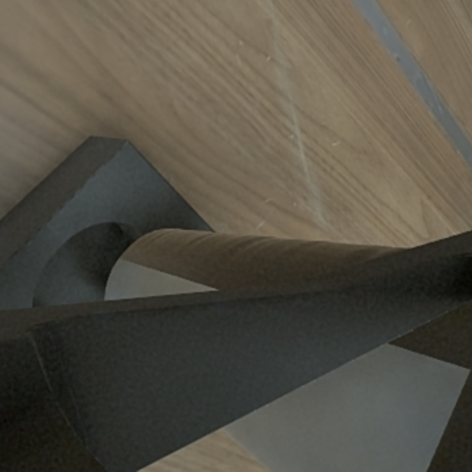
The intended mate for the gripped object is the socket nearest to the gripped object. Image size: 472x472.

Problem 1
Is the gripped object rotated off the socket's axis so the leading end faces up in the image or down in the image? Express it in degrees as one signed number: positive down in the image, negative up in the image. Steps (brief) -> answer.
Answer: Leading end at [163, 288]
50 mm back along its center line: [221, 312]
If it were straight, that would be at [236, 337]
The difference has a component of 28.9 px up in the image
At about 3.23 px/mm, that's 28.9 / 3.23 = 8.9 mm
Its back end leans asin(8.9 / 50) = 10° that way, so its leading end points down in the image
=> 10
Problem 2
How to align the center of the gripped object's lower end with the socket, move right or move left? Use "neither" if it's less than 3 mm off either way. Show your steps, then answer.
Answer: Leading end at [163, 288], socket at [102, 288]
Gap along the axis ≈ 7.0 mm
Pushed straight in, it lands at [155, 283]
Its miss has a component of 54.6 px right
Scale that way ≈ 2.56 px/mm
Offset = 54.6 / 2.56 = 21.3 mm
=> Left
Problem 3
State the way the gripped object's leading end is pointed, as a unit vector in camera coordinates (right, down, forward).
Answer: [-0.55, 0.16, 0.82]
